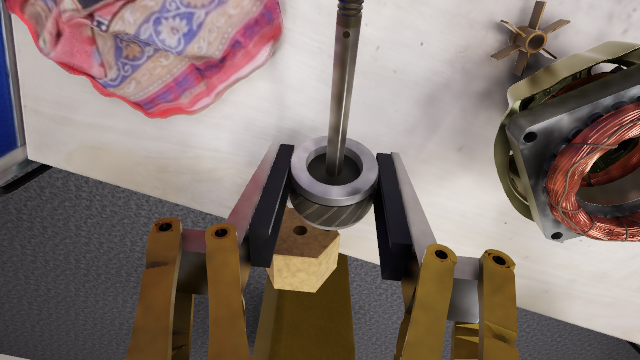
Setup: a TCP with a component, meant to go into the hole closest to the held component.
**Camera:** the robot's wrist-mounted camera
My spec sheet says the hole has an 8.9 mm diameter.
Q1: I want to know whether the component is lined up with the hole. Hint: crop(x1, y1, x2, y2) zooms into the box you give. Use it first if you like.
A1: crop(280, 170, 380, 270)
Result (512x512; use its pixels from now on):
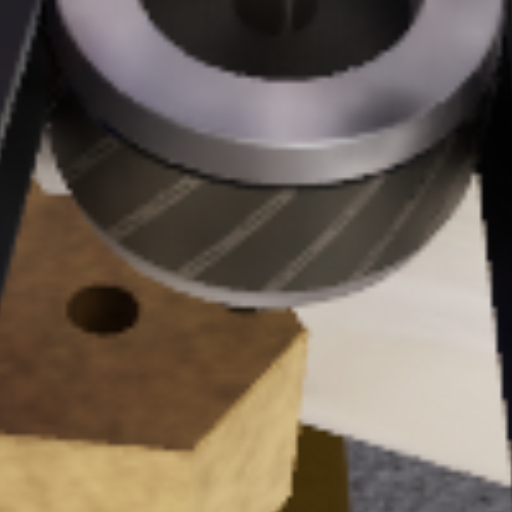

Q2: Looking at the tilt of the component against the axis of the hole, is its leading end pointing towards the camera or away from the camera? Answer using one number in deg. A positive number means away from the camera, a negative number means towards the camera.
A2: 15

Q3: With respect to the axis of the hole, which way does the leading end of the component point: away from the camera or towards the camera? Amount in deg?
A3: 15° away

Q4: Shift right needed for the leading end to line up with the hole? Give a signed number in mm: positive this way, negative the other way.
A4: -16.8

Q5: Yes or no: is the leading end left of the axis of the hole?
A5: no
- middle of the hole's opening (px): [103, 309]
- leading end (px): [245, 288]
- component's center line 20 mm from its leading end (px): [256, 187]
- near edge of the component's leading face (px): [245, 318]
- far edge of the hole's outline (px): [106, 284]
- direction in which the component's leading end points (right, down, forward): [-0.04, 0.66, 0.75]
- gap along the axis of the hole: 3.8 mm
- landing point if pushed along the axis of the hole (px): [243, 311]
